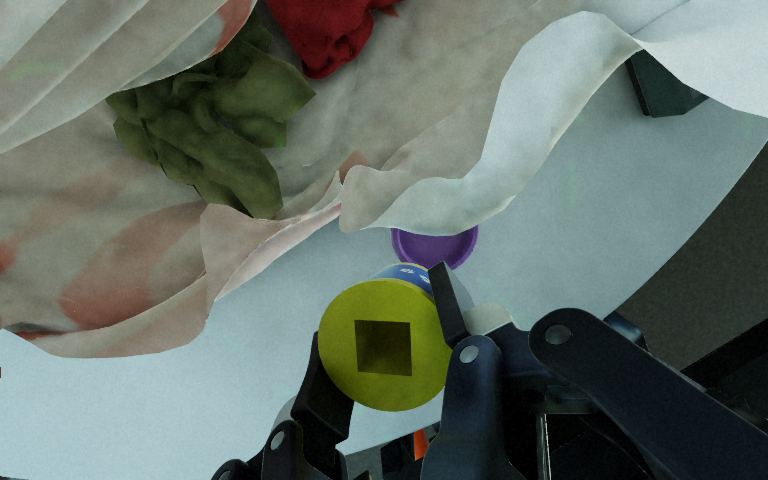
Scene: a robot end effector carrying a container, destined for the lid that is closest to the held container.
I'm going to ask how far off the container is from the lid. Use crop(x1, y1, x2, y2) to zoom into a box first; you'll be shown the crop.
crop(240, 130, 520, 410)
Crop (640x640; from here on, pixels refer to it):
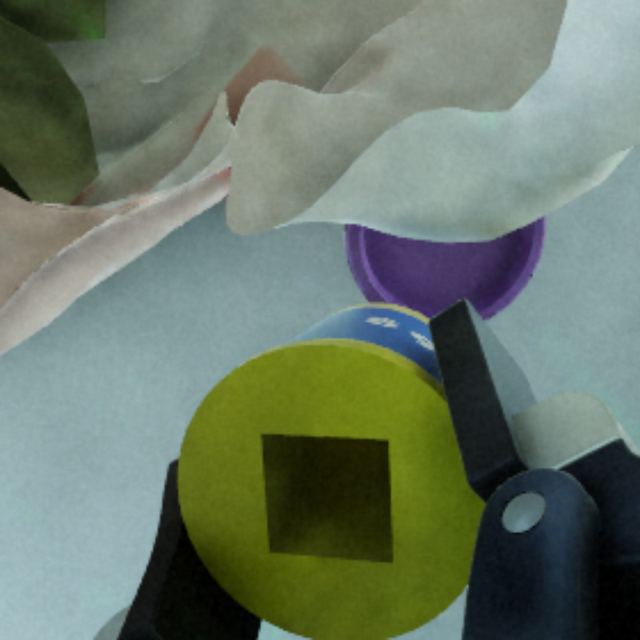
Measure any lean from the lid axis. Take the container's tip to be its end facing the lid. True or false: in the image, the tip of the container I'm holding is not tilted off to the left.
True
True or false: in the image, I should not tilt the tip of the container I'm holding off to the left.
False
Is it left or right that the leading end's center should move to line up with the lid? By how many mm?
right, 21 mm
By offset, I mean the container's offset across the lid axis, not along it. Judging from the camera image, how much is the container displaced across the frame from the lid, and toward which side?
21 mm toward the left
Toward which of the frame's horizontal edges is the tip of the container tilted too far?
Toward the bottom edge
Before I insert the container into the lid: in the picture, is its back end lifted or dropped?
Lifted
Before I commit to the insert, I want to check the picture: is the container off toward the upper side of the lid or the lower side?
It's off toward the lower side in the picture.
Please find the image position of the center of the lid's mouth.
(447, 235)
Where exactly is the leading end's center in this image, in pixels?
(380, 389)
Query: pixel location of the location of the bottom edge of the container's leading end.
(378, 472)
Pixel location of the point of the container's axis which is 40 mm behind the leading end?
(344, 484)
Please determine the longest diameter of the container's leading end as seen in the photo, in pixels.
180 px
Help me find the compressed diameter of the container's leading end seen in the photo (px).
168 px
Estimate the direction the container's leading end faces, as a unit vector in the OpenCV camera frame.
[0.21, -0.19, 0.96]
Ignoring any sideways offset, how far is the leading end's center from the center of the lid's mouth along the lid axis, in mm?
32 mm
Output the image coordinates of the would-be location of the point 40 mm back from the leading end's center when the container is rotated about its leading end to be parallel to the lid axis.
(420, 497)
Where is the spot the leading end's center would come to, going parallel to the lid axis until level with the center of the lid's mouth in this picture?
(360, 334)
